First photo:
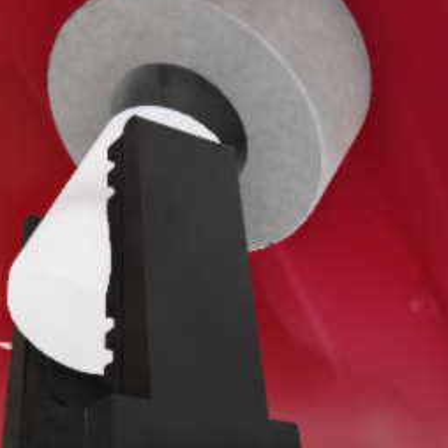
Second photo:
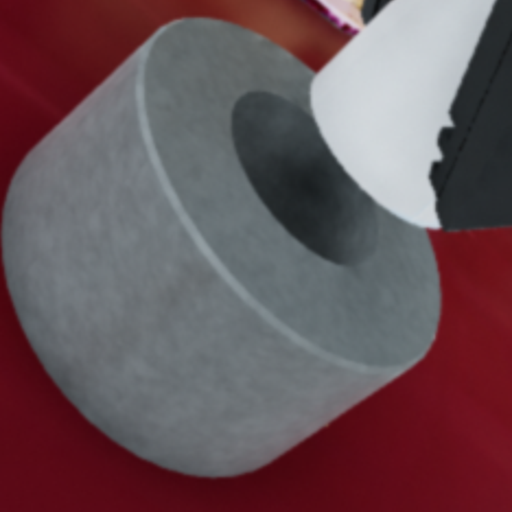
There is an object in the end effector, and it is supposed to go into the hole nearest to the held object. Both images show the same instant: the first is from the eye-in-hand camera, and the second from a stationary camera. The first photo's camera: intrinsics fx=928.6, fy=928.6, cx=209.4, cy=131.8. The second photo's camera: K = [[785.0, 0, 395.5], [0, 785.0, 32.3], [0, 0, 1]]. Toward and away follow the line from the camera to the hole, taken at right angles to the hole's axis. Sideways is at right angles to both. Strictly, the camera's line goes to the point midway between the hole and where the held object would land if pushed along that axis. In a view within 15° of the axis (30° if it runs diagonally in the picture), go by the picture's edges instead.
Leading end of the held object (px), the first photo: (167, 166)
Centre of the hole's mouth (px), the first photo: (177, 131)
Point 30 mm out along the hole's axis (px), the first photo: (81, 242)
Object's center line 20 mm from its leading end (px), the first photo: (112, 258)
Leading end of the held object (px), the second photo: (386, 144)
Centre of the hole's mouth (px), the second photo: (308, 174)
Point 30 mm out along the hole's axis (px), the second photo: (491, 27)
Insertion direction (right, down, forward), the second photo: [-0.74, 0.62, 0.27]
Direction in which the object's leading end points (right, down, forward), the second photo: [-0.66, 0.66, 0.34]
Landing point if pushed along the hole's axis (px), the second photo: (307, 206)
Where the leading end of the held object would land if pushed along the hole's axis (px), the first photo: (204, 122)
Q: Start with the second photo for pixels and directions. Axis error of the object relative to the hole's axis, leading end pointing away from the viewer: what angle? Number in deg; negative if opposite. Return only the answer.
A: 5
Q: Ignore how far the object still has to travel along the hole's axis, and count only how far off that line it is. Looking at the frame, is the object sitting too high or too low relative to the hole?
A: Too low
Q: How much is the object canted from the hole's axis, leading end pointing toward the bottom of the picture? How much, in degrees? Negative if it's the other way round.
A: 4
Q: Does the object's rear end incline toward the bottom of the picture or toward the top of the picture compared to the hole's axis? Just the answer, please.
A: Up
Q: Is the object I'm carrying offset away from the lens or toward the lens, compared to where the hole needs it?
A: It's offset toward the lens.
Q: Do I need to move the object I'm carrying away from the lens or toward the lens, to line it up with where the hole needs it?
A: I need to move it away from the lens.
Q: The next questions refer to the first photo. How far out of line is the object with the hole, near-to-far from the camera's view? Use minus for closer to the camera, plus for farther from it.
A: -5.6 mm
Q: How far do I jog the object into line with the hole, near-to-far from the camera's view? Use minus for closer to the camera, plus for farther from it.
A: +5.6 mm
